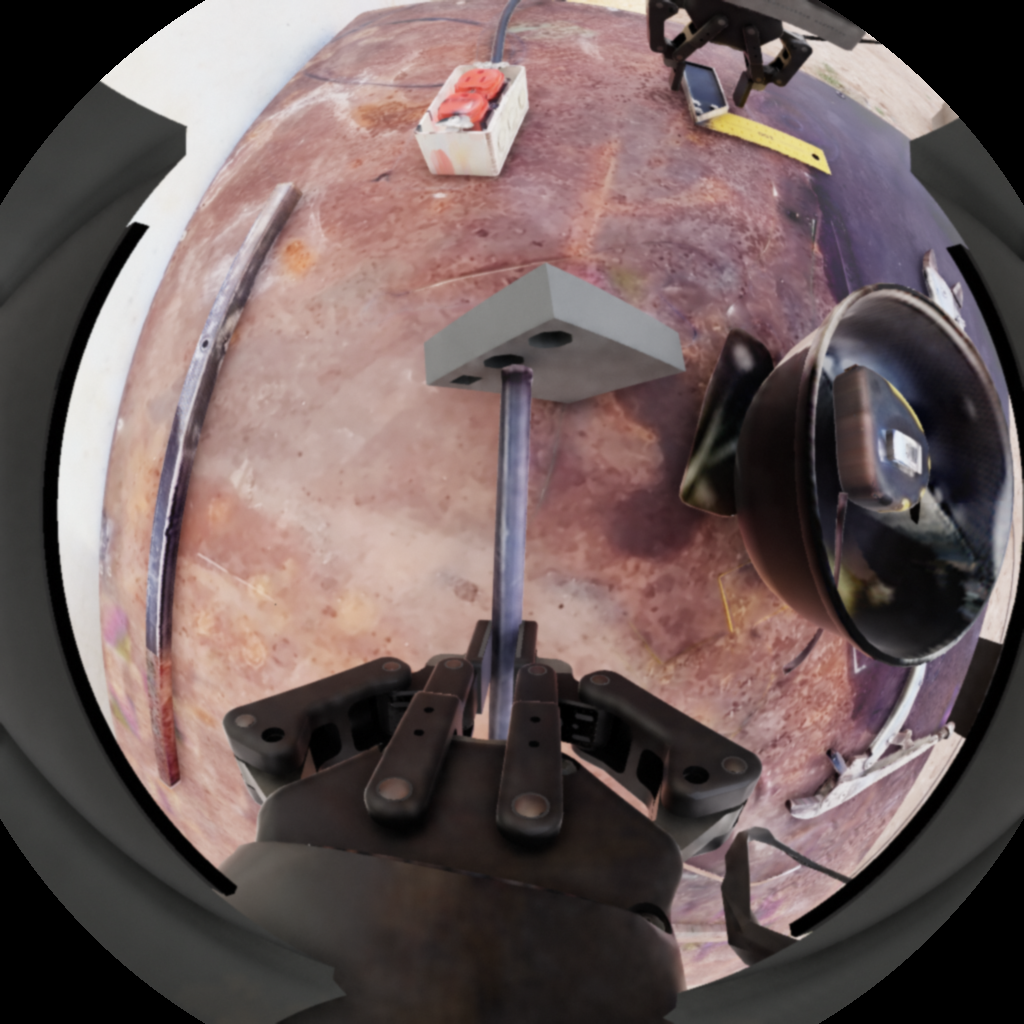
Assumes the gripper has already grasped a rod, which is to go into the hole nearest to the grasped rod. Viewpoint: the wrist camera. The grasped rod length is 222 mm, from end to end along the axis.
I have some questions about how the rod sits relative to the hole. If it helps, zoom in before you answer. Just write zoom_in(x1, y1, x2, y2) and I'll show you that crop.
zoom_in(440, 330, 590, 480)
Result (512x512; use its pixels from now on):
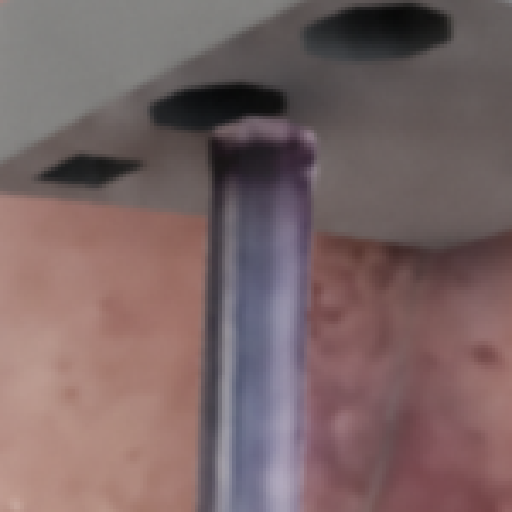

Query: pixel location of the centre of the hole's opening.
[217, 108]

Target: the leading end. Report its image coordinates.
[264, 129]

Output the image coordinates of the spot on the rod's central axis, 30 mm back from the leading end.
[253, 382]

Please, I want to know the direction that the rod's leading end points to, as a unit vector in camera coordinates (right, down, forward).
[0.04, -1.00, -0.02]

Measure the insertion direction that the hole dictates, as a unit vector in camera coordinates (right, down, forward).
[-0.10, -0.99, -0.02]

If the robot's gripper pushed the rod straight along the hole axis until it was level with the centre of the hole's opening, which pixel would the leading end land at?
[261, 106]

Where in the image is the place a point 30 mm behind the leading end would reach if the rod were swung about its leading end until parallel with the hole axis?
[291, 381]

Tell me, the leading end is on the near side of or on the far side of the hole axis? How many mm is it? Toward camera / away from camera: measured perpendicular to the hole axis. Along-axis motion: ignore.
Far side, 1 mm

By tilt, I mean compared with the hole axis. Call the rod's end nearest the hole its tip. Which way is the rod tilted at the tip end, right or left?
Right
